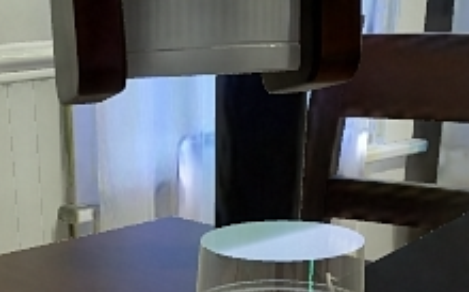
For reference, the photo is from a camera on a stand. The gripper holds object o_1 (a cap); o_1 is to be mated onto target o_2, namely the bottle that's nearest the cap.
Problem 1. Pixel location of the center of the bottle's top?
(281, 239)
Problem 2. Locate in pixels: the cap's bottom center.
(198, 74)
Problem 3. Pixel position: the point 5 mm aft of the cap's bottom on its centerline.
(198, 37)
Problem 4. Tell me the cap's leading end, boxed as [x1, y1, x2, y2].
[100, 69, 299, 79]
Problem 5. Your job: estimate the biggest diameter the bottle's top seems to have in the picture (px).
166 px
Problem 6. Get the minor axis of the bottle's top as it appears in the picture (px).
41 px
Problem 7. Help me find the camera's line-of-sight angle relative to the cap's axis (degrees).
89.4°
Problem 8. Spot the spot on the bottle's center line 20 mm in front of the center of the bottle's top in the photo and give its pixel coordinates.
(287, 101)
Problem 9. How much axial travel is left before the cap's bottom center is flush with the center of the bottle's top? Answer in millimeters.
24 mm
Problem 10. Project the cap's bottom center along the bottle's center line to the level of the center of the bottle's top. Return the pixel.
(198, 235)
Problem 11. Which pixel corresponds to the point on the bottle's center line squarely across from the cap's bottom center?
(288, 72)
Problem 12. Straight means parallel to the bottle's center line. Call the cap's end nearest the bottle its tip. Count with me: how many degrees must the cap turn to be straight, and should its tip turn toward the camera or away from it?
4.1 degrees, away from the camera.
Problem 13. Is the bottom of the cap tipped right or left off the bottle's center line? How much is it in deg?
Right, 0.6°
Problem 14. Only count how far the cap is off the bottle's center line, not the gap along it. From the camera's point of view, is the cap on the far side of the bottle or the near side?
The far side
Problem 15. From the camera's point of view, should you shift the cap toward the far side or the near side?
The near side
